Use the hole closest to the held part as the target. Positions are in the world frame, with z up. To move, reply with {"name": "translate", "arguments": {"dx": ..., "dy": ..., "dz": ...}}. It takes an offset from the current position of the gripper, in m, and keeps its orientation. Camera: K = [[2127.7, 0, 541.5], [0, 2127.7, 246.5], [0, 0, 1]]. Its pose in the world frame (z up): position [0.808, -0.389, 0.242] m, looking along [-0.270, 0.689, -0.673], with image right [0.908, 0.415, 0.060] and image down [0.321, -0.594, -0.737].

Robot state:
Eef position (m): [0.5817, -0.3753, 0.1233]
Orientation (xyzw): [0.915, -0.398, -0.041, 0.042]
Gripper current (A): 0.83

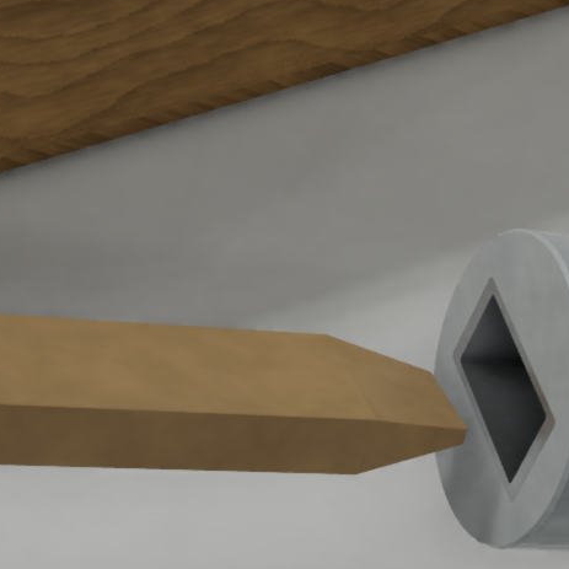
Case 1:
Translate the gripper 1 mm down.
{"name": "translate", "arguments": {"dx": 0.0000, "dy": 0.0000, "dz": -0.0010}}
